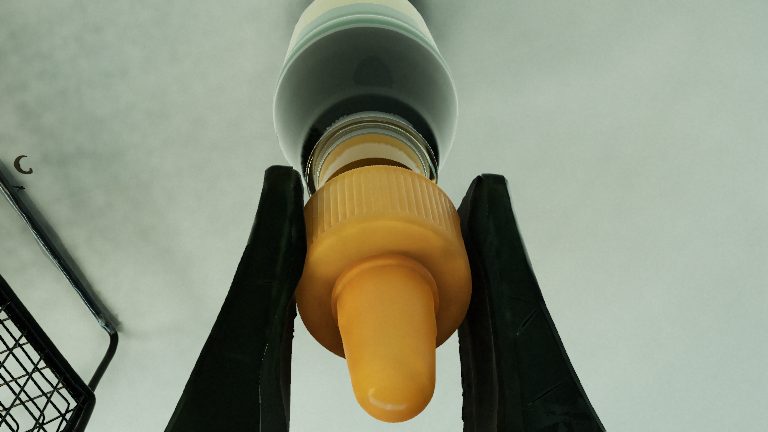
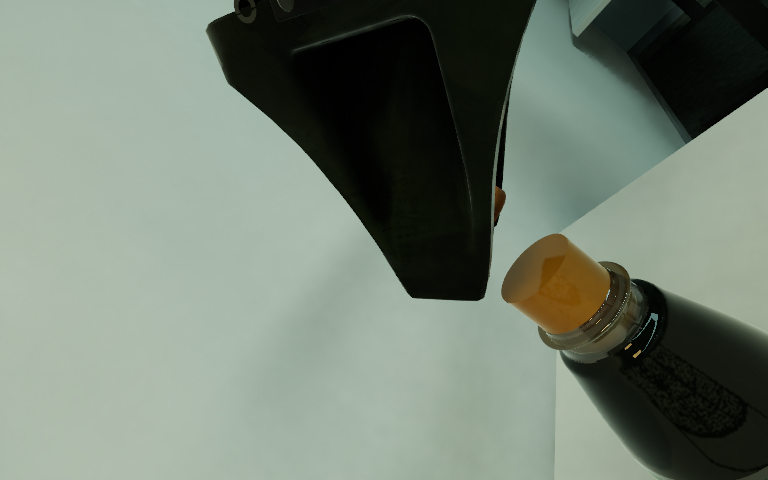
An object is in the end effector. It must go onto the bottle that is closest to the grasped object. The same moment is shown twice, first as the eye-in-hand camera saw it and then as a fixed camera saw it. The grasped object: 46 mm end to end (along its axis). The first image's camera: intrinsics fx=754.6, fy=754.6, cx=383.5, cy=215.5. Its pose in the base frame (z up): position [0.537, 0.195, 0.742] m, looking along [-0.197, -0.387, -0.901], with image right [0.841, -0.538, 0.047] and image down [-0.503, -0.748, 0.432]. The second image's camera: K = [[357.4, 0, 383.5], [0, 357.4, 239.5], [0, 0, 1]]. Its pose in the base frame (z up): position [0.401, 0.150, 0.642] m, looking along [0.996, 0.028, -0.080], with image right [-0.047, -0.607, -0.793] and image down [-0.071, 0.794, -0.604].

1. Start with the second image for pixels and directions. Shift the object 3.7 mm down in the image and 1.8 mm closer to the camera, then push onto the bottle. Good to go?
Not yet. That move goes the wrong way. Swing the object's tail end 2° down in the image, pivoting on its leading end. Shift the object 3.7 mm up in the image and 1.8 mm closer to the camera. Then slide it straight on.

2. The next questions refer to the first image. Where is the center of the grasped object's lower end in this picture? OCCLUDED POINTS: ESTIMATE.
(378, 240)

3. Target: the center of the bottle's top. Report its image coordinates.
(374, 211)

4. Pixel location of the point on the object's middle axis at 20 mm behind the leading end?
(385, 299)

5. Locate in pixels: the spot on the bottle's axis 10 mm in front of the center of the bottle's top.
(375, 232)

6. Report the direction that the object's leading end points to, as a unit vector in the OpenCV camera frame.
[-0.07, -0.46, 0.88]

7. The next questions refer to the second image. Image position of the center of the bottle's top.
(531, 267)

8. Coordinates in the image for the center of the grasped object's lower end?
(466, 232)

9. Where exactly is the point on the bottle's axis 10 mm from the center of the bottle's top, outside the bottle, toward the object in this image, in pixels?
(506, 247)

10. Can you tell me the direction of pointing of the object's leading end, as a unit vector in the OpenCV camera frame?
[0.77, 0.63, 0.08]

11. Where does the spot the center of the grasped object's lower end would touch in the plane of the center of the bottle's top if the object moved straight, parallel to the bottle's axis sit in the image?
(521, 275)

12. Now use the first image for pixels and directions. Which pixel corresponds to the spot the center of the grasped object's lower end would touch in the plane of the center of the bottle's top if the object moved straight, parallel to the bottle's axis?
(374, 194)

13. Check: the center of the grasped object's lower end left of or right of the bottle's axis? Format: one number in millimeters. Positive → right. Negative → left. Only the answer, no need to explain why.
+0.4
